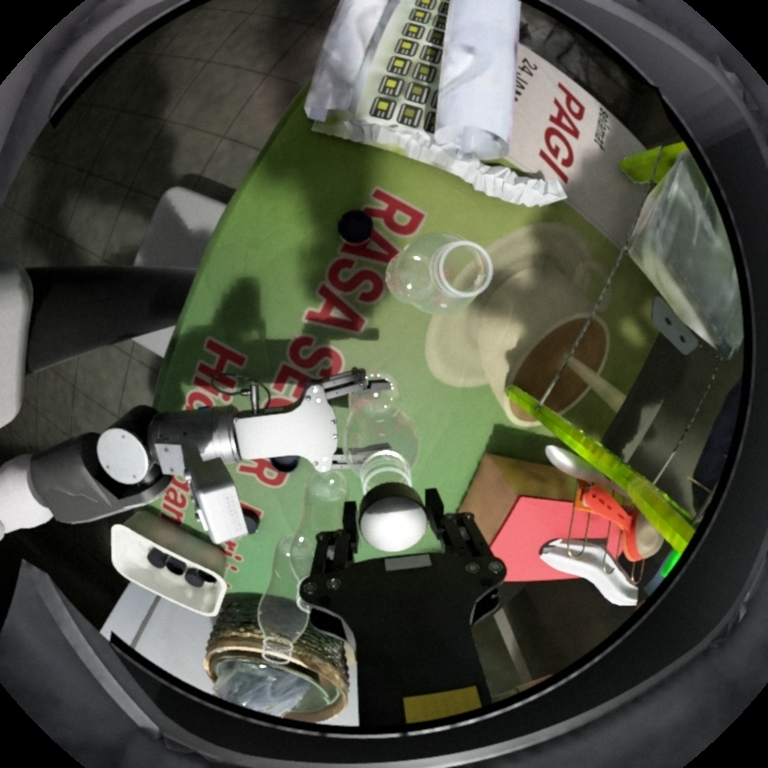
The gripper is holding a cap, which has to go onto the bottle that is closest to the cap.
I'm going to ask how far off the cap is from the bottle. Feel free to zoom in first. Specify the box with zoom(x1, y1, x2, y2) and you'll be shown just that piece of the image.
zoom(330, 430, 460, 560)
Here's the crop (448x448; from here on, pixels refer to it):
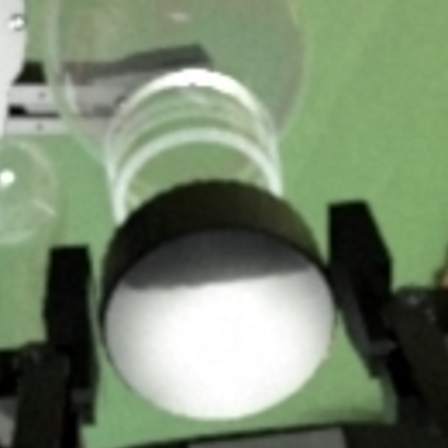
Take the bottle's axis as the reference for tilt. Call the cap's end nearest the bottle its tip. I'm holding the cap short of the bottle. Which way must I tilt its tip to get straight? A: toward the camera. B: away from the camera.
A
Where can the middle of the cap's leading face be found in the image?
(211, 277)
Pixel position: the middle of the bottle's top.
(198, 204)
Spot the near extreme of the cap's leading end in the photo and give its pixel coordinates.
(196, 179)
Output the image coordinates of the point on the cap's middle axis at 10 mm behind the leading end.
(216, 305)
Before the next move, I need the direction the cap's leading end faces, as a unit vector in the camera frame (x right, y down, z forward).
[-0.06, -0.14, 0.99]
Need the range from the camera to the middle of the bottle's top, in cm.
22.9 cm
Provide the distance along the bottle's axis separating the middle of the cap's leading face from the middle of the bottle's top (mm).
21.4
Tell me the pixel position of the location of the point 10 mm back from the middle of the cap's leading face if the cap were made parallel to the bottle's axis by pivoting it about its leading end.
(216, 312)
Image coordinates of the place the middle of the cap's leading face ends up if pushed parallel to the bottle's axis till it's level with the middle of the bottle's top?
(201, 211)
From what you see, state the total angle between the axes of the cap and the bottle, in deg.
8.4
